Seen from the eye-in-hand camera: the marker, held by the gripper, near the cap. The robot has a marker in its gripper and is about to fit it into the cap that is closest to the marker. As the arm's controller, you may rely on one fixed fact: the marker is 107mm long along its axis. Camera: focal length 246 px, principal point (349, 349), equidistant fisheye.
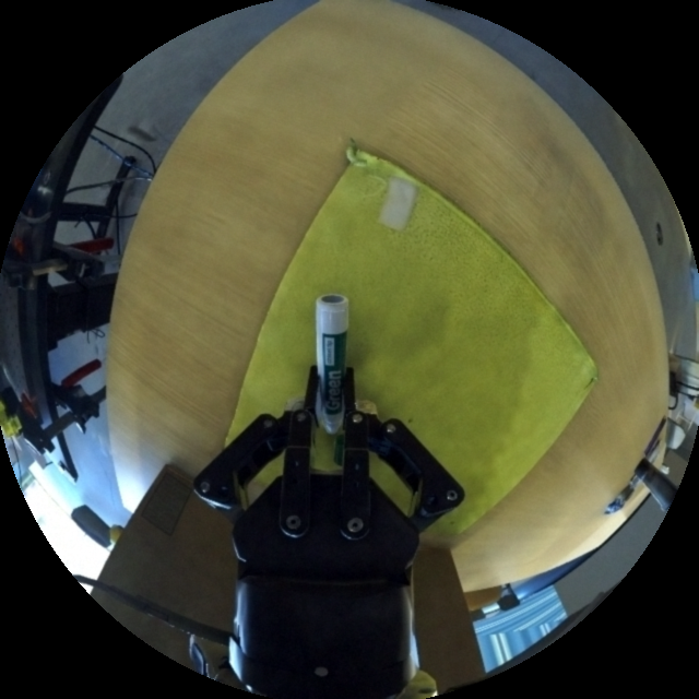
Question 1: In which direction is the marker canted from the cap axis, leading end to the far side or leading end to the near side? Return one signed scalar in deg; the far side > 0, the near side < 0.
13
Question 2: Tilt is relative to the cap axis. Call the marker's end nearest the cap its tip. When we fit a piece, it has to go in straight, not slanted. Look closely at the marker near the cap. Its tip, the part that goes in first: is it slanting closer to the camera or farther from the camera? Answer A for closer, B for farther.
B
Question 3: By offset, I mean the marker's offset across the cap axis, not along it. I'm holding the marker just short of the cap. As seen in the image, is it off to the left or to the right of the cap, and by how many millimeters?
To the left, 10 mm
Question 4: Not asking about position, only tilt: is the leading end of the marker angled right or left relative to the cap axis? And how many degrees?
0 degrees
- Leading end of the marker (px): (331, 430)
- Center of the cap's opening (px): (344, 439)
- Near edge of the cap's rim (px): (344, 445)
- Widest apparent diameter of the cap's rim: 18 px
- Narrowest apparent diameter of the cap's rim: 11 px
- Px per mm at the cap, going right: 1.2
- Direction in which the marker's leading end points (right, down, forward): [-0.04, 0.85, 0.53]
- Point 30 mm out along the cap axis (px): (345, 410)
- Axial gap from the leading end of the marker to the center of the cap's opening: 12 mm
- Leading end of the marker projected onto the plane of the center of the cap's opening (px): (331, 441)
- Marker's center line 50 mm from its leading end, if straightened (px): (331, 373)
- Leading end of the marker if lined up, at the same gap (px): (344, 428)
